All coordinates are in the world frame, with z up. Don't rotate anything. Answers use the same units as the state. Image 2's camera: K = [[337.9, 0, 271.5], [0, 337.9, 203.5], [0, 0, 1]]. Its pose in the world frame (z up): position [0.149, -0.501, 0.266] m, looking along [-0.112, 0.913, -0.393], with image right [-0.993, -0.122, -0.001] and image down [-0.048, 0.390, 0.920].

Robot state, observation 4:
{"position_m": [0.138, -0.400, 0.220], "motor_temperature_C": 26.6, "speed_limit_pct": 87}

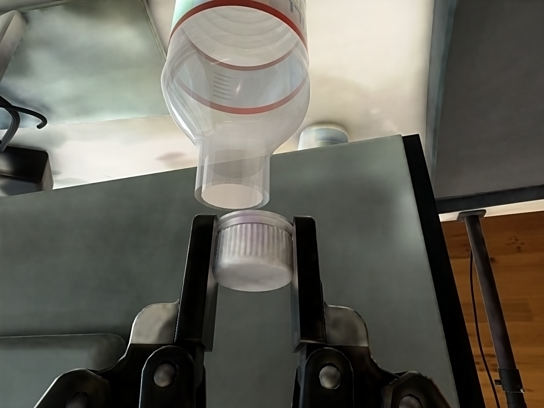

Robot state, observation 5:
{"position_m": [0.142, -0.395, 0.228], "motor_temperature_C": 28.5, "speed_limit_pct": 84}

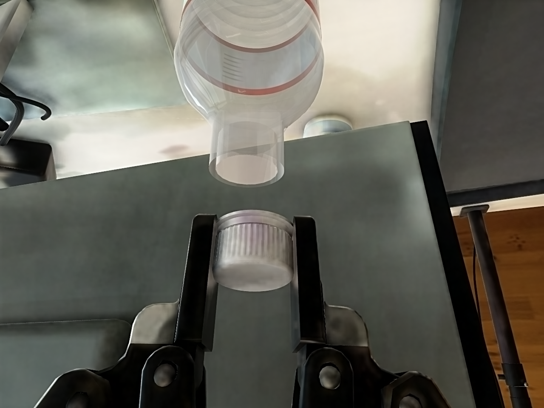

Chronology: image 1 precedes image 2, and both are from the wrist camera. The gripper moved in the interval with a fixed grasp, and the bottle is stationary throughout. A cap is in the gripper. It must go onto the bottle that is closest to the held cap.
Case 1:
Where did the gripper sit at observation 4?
[0.138, -0.400, 0.220]
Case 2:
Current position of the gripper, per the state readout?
[0.142, -0.395, 0.228]
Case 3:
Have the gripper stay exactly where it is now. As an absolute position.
[0.142, -0.395, 0.228]
